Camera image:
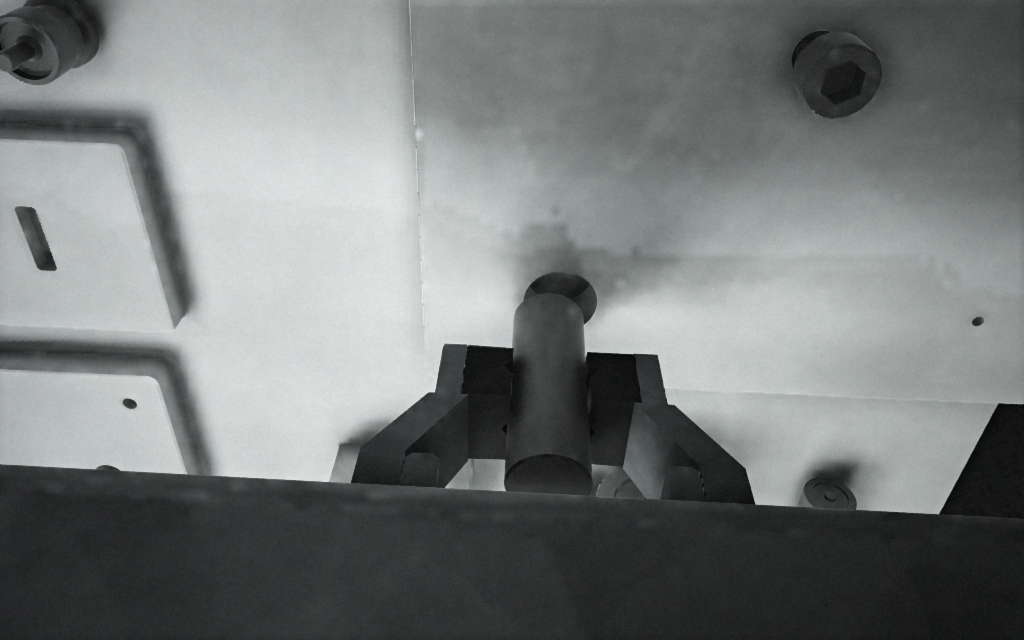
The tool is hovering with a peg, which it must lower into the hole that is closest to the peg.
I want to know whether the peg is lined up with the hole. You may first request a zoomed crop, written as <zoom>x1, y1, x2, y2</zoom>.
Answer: <zoom>450, 190, 790, 530</zoom>
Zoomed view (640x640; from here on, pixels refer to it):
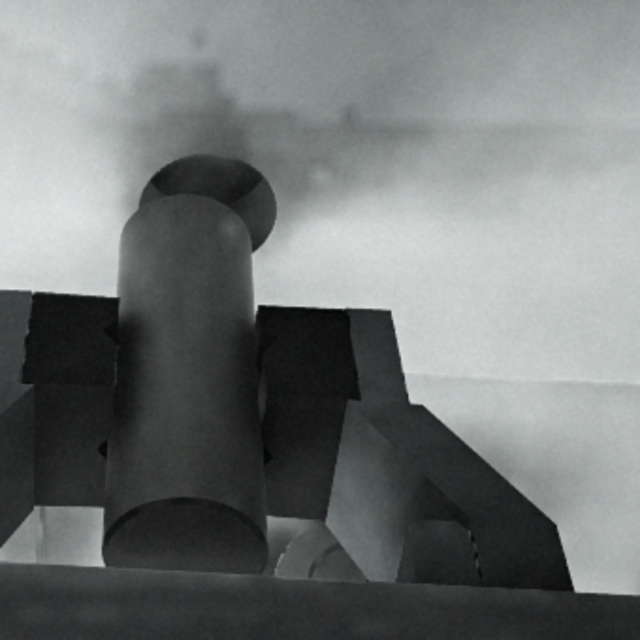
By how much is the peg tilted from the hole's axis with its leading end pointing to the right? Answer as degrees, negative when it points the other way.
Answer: 0
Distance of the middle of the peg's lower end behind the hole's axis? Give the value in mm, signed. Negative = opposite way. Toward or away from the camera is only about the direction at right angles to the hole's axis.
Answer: 3.2
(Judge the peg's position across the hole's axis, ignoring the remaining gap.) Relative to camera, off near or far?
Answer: Far
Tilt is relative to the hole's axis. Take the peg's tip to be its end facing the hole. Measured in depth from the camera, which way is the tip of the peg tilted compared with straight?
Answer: Toward the camera
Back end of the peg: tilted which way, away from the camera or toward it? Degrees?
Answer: Away from the camera, 2°
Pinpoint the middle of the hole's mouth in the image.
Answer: [207, 212]
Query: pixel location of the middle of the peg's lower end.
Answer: [185, 244]
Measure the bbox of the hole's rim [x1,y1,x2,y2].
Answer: [139, 154, 275, 267]
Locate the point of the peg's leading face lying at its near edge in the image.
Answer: [183, 191]
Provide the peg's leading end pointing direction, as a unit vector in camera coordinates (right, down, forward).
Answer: [0.04, -0.62, 0.78]
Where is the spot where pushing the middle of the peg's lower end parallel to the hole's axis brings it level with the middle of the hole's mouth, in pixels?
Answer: [185, 234]
